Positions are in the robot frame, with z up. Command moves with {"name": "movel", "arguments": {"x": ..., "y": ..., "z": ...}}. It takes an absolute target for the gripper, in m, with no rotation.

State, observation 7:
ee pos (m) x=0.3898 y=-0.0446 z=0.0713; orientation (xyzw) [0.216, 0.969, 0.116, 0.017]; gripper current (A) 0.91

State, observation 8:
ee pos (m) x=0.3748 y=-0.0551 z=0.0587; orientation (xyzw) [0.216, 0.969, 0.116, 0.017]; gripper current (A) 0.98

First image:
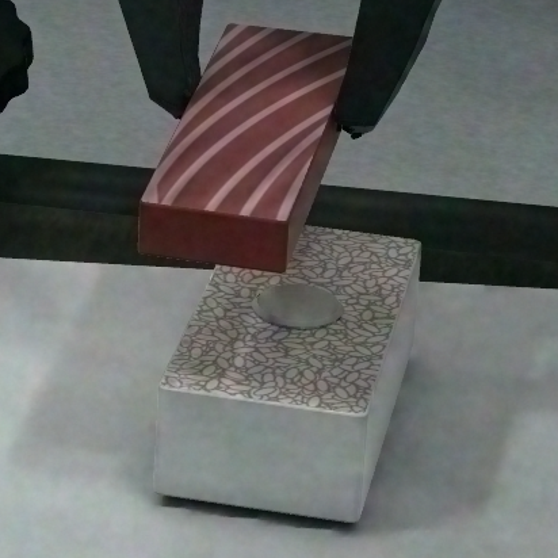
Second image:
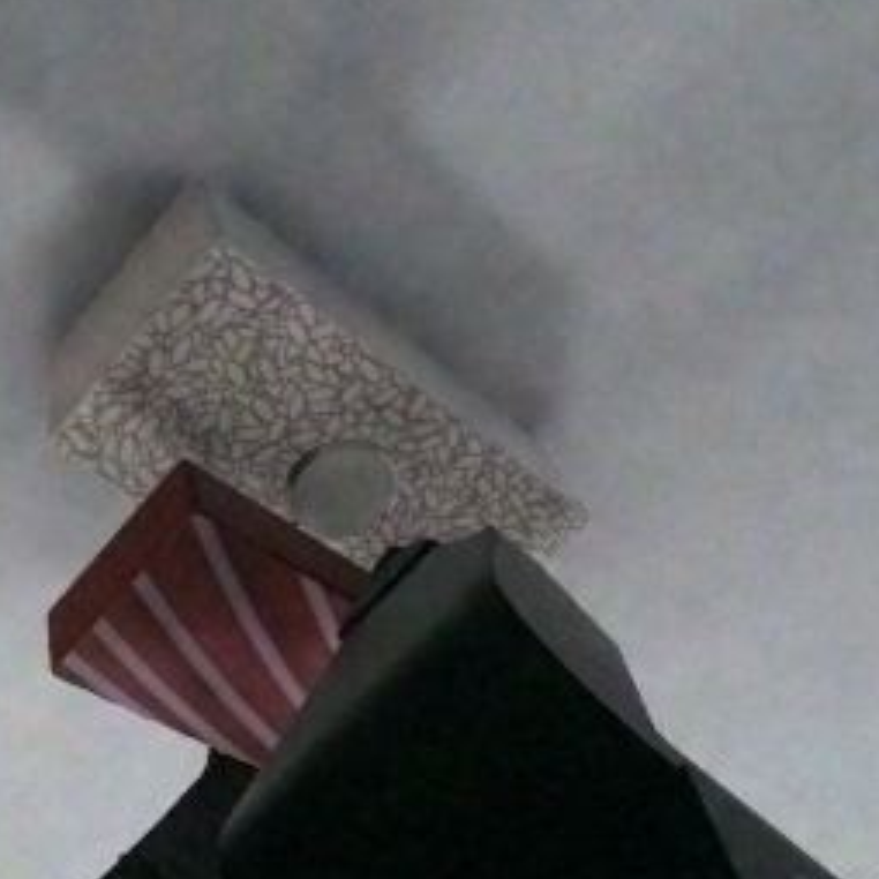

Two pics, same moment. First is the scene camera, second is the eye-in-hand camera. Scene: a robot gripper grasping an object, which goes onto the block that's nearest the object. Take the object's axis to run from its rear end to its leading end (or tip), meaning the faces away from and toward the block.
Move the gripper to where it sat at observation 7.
{"name": "movel", "arguments": {"x": 0.3898, "y": -0.0446, "z": 0.0713}}

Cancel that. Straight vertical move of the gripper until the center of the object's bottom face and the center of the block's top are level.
{"name": "movel", "arguments": {"x": 0.3748, "y": -0.0551, "z": 0.0328}}
